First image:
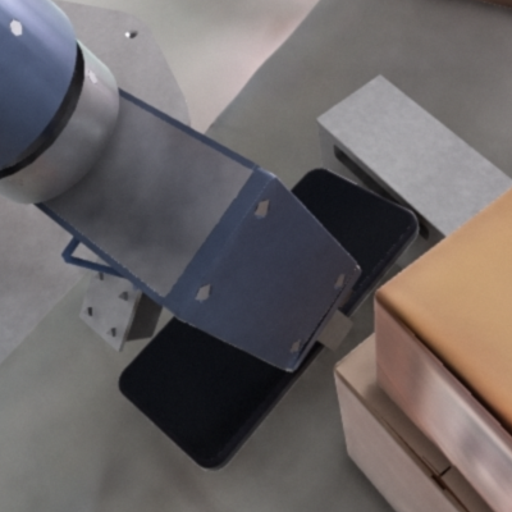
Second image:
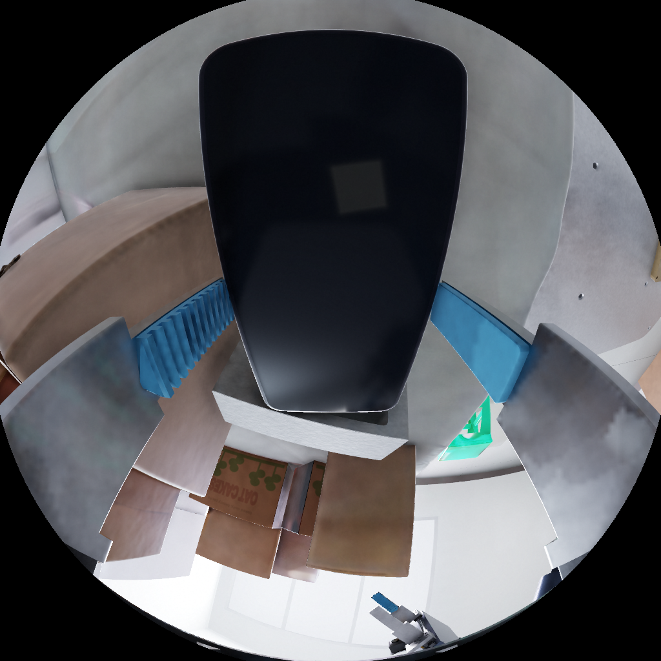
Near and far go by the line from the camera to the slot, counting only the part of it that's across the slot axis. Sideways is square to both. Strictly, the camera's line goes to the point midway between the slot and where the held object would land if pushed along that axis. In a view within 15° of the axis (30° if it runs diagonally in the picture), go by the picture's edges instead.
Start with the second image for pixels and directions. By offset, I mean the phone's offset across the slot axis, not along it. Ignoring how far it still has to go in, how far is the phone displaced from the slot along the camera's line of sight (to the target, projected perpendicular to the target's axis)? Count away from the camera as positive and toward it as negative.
-4.7 mm
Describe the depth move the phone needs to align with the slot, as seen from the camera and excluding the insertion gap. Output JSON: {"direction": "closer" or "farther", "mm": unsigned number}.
{"direction": "farther", "mm": 4.7}
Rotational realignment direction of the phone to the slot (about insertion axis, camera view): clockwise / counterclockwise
clockwise
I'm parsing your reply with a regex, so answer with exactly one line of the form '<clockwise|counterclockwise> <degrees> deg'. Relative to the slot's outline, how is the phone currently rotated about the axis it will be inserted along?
counterclockwise 9 deg
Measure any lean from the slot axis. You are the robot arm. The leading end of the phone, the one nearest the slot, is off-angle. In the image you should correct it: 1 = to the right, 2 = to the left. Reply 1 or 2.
2
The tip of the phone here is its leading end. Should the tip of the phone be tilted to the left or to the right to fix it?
The tip should be tilted to the left.
